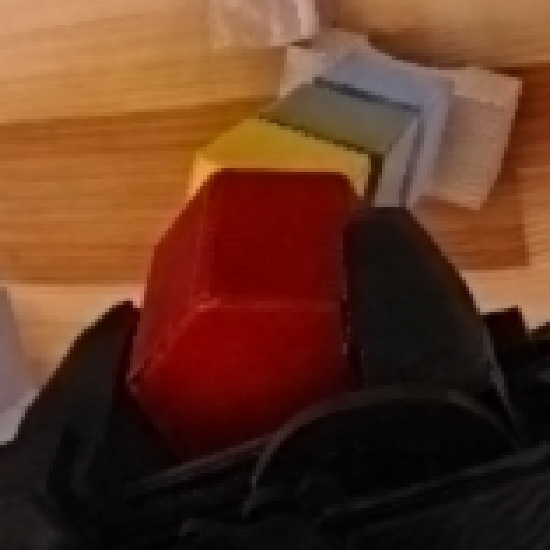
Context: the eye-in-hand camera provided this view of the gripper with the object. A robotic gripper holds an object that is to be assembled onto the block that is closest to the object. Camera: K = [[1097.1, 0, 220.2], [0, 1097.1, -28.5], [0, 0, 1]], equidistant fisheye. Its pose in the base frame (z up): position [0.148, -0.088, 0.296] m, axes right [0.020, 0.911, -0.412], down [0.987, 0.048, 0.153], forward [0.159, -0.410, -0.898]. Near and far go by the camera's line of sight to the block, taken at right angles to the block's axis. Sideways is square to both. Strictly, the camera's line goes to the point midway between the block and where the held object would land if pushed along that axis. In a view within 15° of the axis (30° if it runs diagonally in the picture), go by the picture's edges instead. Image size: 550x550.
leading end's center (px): (275, 261)
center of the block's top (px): (243, 247)
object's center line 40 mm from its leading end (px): (272, 404)
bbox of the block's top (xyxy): [166, 155, 327, 336]
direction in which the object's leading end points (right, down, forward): [0.05, -0.28, 0.96]
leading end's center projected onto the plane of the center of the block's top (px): (303, 233)
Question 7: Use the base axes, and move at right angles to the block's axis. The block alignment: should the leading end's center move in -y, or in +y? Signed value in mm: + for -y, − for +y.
12.3
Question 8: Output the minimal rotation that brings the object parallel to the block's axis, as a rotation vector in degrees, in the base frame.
[21, -7, 0]
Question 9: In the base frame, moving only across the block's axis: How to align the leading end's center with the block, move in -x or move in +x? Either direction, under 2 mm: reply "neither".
+x
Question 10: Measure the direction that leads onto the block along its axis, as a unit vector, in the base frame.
[0.00, 0.00, -1.00]
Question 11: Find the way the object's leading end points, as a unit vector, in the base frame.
[-0.12, -0.36, -0.93]
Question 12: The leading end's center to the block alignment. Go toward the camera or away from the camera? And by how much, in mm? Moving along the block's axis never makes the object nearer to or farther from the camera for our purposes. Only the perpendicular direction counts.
away, 11.6 mm
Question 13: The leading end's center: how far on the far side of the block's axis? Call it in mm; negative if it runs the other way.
-11.6
